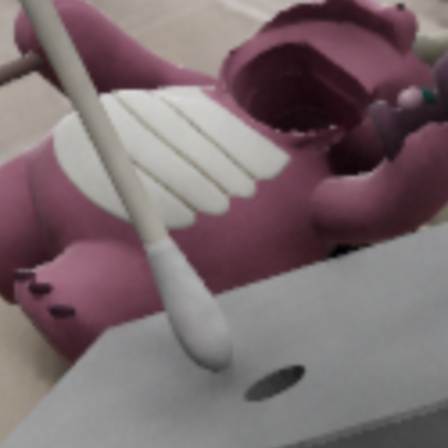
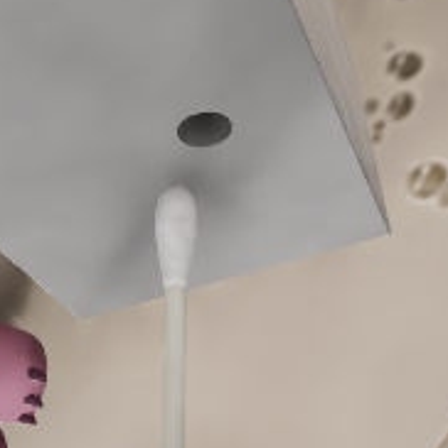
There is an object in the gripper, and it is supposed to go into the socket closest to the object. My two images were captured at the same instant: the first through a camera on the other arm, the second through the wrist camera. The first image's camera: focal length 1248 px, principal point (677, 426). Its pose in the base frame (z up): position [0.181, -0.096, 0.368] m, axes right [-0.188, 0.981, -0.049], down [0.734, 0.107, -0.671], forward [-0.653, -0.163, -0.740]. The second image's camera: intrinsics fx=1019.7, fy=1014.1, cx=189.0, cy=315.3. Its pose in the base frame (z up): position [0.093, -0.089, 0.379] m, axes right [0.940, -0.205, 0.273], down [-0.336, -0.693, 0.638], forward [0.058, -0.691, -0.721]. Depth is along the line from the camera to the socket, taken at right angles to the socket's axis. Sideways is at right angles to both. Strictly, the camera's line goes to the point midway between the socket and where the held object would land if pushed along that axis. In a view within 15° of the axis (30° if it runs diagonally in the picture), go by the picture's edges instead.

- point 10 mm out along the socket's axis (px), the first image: (223, 291)
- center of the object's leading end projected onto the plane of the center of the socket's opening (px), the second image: (176, 183)
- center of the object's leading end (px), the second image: (176, 184)
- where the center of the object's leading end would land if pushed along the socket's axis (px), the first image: (223, 372)
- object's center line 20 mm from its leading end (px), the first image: (126, 182)
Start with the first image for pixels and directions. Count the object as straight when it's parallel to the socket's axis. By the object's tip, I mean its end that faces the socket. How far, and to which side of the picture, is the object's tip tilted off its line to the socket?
3° to the left
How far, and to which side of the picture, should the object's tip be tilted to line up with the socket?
3° to the right
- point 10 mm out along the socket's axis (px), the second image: (214, 204)
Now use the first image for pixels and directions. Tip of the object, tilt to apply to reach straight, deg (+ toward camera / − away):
-6°
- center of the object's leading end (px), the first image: (222, 370)
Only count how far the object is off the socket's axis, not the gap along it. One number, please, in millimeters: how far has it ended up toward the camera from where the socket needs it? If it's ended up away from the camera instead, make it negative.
-9.6 mm
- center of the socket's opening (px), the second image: (204, 129)
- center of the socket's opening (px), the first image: (275, 383)
